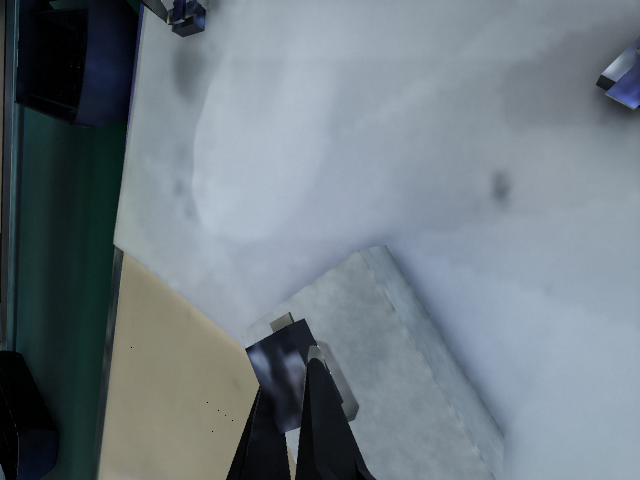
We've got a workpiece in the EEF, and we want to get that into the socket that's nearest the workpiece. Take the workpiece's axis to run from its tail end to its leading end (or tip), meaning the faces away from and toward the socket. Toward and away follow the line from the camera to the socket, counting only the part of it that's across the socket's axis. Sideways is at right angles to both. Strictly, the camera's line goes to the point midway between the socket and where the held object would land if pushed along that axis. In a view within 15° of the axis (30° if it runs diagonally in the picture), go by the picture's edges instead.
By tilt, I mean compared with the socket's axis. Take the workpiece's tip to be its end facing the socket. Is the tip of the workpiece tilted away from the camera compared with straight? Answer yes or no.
yes
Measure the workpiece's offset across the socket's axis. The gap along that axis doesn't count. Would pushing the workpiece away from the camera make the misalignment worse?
No
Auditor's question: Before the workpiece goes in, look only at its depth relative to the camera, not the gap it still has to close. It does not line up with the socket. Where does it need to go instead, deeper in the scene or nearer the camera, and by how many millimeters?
Deeper in the scene, 25 mm
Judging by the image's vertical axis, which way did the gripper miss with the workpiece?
Up
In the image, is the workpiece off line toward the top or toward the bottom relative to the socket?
Toward the top
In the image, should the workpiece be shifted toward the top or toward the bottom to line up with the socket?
Toward the bottom
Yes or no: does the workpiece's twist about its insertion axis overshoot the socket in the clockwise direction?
Yes
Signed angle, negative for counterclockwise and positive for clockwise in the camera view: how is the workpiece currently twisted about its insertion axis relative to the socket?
2°
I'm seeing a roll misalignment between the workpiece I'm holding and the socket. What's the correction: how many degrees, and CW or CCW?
2° CCW
